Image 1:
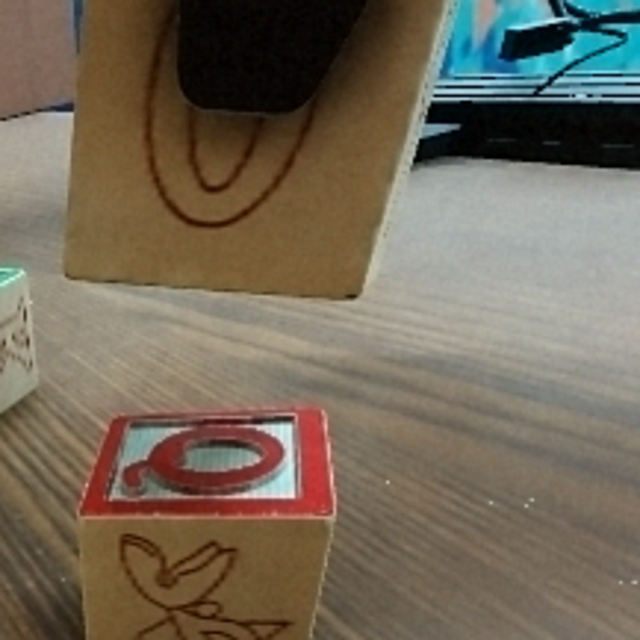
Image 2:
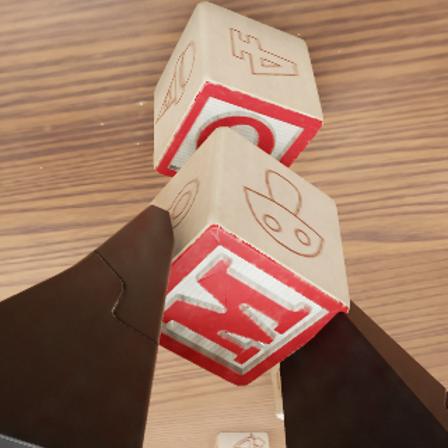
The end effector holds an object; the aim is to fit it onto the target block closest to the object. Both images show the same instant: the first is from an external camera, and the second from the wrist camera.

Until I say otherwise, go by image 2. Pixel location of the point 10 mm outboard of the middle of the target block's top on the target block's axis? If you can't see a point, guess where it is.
[239, 180]

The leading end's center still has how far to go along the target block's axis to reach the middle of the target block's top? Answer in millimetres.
20 mm

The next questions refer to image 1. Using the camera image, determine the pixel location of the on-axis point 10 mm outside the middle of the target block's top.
[211, 378]

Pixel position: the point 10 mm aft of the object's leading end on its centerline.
[249, 170]

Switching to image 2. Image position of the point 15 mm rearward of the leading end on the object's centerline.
[232, 258]

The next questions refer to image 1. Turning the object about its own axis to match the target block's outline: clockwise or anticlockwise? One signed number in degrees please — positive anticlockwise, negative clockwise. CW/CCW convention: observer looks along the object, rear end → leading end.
11

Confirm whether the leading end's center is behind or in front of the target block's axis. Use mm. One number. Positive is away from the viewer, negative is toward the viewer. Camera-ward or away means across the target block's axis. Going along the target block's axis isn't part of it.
2

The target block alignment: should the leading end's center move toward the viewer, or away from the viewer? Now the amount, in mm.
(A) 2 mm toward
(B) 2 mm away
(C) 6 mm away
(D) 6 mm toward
A

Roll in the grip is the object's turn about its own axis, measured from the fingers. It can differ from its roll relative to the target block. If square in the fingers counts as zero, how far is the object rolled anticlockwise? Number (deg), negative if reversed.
-10

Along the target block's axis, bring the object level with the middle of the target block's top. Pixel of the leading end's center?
[216, 448]

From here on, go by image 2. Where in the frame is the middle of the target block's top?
[236, 148]

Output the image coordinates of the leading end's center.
[234, 209]

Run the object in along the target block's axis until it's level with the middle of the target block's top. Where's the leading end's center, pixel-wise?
[228, 142]

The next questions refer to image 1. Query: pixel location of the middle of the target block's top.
[207, 456]

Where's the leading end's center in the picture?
[227, 280]

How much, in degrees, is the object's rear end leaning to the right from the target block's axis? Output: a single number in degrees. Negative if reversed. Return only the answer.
8

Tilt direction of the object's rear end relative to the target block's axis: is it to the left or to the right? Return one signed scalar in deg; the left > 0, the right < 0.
-8

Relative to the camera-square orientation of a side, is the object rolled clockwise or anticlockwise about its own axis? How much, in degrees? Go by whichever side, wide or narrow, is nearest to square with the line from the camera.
clockwise, 11°

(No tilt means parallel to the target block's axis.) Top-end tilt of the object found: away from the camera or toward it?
The top end is tilted 11° away from the camera.

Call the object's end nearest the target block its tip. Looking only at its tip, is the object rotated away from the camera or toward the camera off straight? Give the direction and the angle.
Toward the camera, 11°

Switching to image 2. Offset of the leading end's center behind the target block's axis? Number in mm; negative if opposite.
-2

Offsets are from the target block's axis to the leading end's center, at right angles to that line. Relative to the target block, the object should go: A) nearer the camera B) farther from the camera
B
